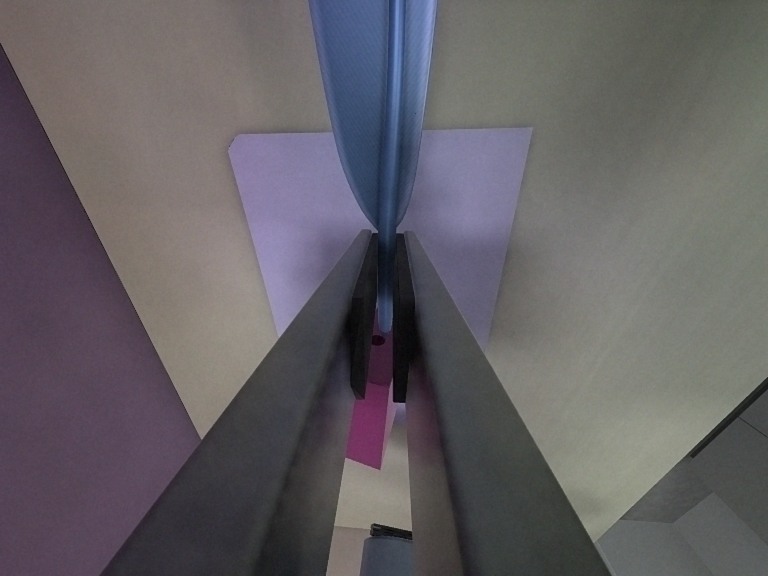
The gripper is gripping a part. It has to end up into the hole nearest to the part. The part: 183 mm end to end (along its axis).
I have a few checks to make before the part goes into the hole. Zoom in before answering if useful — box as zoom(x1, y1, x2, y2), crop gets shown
zoom(340, 260, 440, 360)
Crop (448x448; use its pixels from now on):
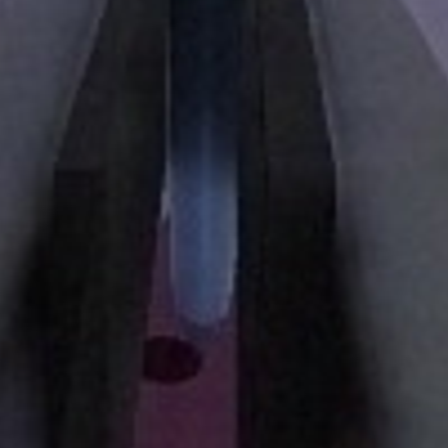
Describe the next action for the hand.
Swing the part's tail end 4° right and 12° farther from the camera, pivoting on its leading end. Move the part 4.1 mm left and 2.5 mm farther from the camera. Then guide it straight in.
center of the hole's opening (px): (165, 359)
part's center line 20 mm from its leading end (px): (200, 231)
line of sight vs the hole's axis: 51°
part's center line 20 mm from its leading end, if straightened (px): (213, 207)
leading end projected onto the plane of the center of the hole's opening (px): (199, 376)
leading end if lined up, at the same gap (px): (166, 342)
